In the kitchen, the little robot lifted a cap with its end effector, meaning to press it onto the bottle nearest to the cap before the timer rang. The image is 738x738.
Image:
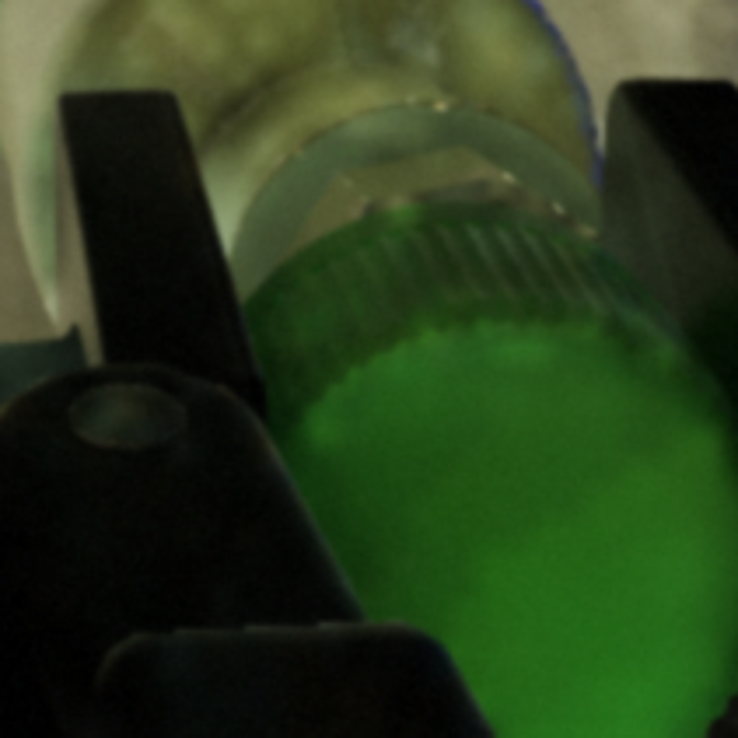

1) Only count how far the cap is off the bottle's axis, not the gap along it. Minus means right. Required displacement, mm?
-6 mm
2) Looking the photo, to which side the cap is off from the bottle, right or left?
Left
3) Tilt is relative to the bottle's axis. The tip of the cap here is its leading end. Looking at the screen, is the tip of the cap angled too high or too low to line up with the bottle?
Too high
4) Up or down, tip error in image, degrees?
Up 9°
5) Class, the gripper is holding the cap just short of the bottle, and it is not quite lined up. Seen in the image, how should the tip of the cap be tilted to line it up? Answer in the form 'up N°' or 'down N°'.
down 9°
